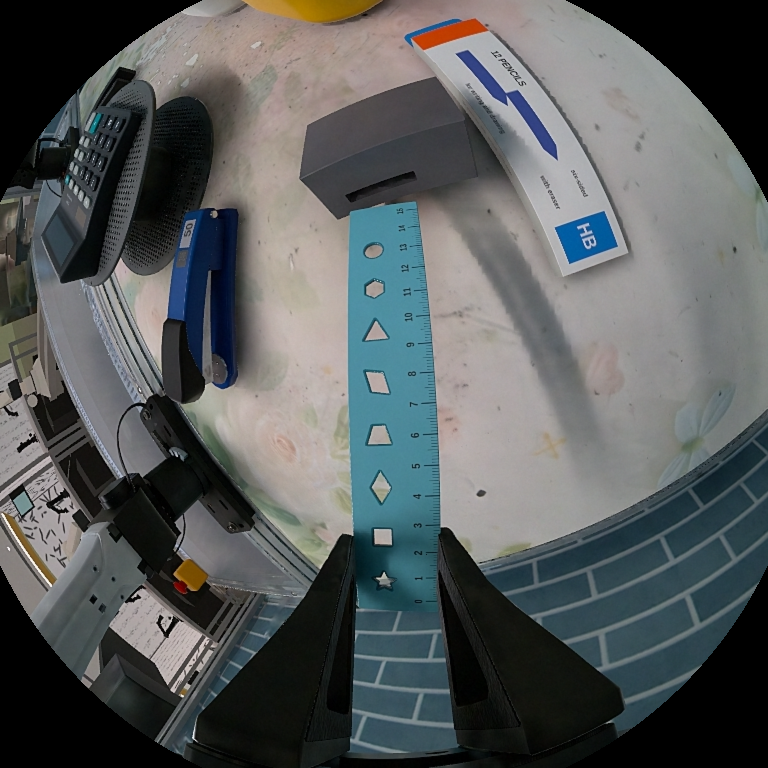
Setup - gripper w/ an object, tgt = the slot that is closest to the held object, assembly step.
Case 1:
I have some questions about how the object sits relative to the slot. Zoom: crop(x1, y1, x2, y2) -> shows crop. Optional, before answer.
crop(180, 100, 600, 520)
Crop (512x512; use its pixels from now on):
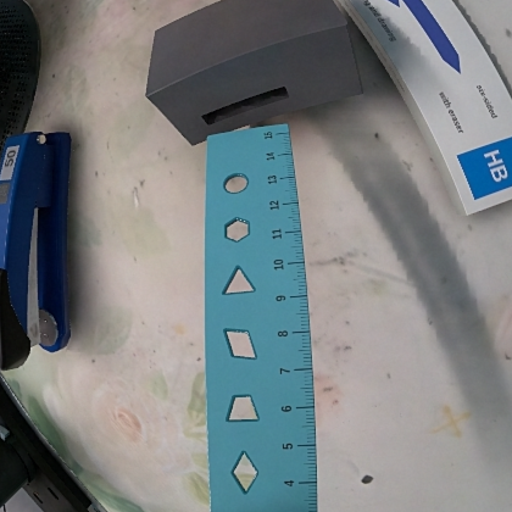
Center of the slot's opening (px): (244, 105)
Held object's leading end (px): (247, 129)
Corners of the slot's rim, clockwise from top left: (200, 116), (284, 86), (289, 97), (208, 125)
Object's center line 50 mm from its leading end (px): (253, 252)
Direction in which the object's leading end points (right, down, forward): [-0.03, -0.98, 0.17]
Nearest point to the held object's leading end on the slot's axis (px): (248, 130)
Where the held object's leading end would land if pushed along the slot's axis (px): (243, 105)

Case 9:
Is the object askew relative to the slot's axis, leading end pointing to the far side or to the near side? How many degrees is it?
Near side, 1 degree

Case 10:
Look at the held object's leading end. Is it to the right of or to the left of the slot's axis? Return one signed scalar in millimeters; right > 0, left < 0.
-0.3

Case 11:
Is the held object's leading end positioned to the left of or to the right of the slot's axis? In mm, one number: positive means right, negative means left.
-0.3

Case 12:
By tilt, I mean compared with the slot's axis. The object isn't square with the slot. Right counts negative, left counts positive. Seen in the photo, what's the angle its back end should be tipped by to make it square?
-4°

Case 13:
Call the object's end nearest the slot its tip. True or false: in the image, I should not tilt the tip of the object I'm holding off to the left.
False

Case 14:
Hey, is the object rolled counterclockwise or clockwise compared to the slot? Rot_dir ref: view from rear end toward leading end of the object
Clockwise

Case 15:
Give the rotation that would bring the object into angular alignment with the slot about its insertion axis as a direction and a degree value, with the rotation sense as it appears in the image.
anticlockwise 11 deg
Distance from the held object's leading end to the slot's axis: 0.3 mm
